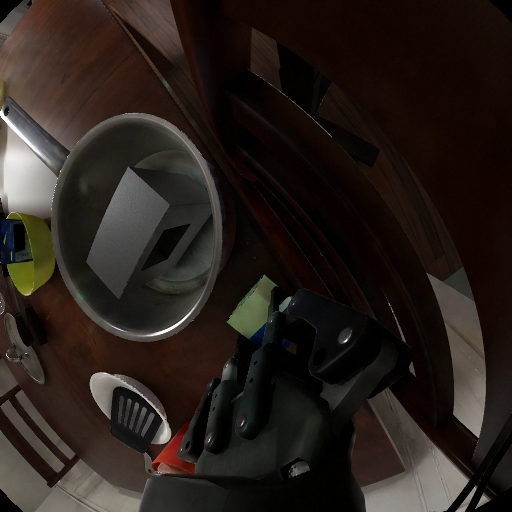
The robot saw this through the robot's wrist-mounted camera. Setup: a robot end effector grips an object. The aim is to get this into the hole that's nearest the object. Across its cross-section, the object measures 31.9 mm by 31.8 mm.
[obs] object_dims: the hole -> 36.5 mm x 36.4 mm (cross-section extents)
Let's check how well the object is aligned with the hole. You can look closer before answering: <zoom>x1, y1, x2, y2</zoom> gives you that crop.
<zoom>110, 170, 290, 350</zoom>
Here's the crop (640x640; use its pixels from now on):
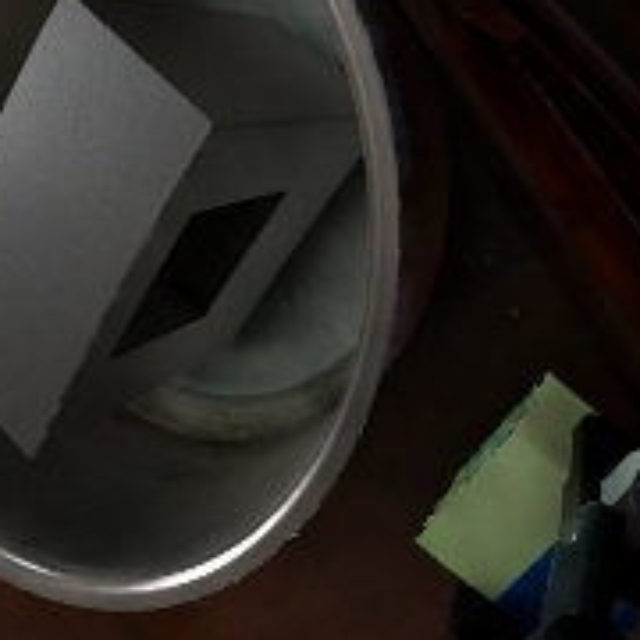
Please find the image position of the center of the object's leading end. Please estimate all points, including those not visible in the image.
(483, 453)
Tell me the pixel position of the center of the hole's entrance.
(199, 272)
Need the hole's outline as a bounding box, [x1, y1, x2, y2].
[105, 189, 289, 363]
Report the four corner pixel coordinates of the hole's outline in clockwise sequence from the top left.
(192, 213), (289, 189), (205, 316), (105, 363)
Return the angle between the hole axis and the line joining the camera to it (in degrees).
72°
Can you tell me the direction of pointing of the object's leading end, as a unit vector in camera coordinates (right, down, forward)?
[-0.77, -0.64, 0.00]
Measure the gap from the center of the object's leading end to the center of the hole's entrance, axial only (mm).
65 mm
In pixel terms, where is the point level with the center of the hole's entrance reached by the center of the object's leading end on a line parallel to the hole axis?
(240, 239)
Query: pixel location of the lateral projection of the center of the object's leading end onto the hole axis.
(451, 496)
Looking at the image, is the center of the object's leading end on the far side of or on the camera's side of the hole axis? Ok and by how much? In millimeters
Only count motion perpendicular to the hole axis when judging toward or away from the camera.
Hard to tell from this view: somewhere between 3 mm to the far side and 13 mm to the far side. I'd look again from closer, or from another side.
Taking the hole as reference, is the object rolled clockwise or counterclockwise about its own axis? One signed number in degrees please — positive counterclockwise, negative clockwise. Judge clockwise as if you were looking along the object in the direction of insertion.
+2
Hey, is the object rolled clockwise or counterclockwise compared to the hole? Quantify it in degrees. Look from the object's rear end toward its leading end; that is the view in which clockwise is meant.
Counterclockwise, 2°
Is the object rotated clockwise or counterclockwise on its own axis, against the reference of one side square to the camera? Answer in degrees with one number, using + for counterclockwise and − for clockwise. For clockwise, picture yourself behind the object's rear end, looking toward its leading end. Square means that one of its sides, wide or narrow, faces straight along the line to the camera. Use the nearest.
+29
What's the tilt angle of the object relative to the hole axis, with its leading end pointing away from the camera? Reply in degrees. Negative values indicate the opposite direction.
0
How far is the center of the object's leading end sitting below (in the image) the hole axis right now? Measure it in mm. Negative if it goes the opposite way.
-10
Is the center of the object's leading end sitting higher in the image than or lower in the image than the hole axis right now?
Higher
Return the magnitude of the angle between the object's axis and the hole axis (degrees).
1°
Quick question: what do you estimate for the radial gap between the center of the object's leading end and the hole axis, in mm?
12 mm
